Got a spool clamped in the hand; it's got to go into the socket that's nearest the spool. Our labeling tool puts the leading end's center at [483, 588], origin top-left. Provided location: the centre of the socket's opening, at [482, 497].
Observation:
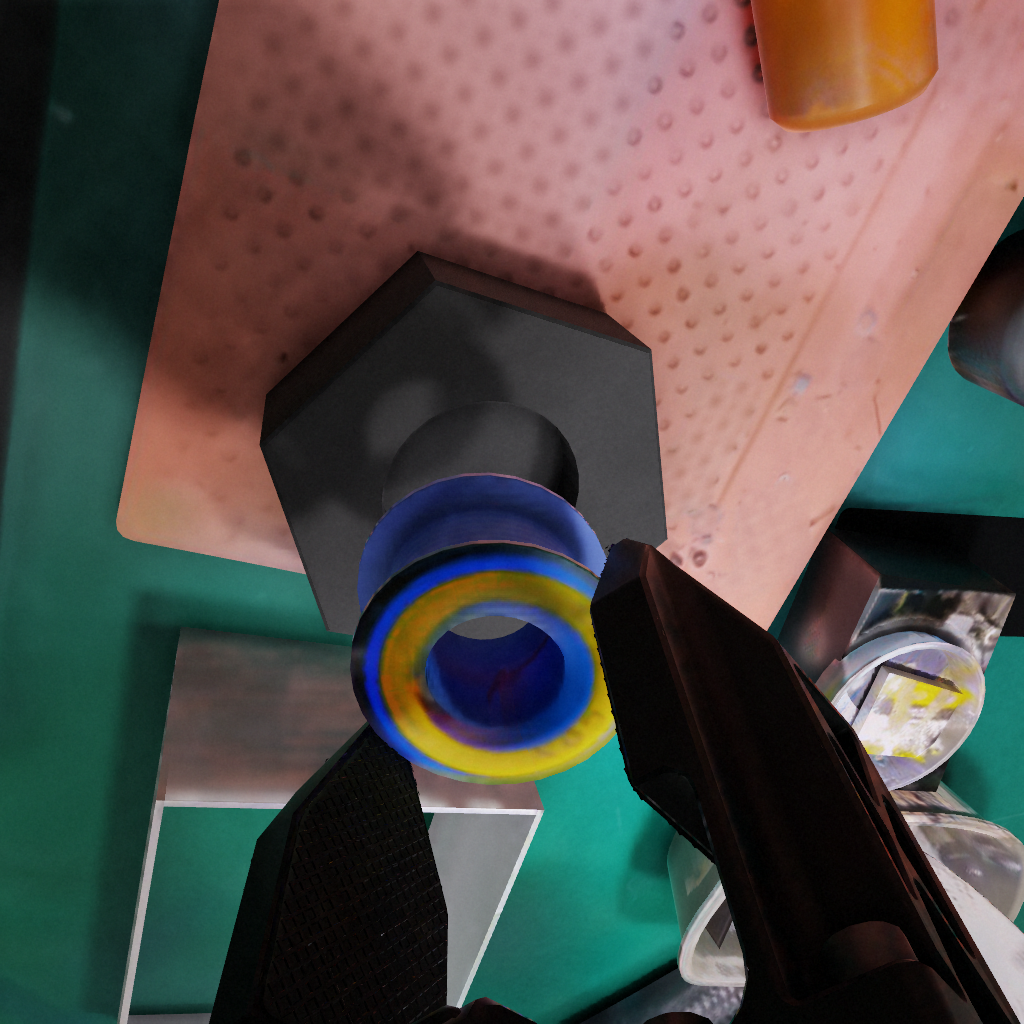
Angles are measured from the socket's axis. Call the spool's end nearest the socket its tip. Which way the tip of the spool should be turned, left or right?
It should be turned to the left.
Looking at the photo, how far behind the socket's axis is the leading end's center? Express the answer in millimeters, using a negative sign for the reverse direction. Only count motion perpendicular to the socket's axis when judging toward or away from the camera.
-6
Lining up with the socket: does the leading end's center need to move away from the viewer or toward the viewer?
Away
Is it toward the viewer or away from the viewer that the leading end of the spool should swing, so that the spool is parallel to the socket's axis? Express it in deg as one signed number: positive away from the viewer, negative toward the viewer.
-5
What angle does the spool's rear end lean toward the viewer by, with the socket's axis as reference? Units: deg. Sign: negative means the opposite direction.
5
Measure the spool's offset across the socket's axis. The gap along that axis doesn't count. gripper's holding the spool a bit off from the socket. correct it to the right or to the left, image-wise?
to the right
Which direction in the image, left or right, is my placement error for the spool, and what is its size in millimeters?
Left, 6 mm
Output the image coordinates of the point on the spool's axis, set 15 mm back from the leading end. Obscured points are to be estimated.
[479, 641]
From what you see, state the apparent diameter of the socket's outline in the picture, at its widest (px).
202 px
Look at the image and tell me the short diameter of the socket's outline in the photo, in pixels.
176 px
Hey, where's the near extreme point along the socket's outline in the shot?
[450, 407]
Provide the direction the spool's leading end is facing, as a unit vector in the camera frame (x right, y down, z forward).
[0.01, -0.46, 0.89]
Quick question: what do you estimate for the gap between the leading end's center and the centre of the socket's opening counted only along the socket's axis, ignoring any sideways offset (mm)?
41 mm
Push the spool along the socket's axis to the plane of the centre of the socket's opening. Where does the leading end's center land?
[448, 485]
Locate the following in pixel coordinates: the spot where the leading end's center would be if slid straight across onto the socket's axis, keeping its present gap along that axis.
[525, 602]
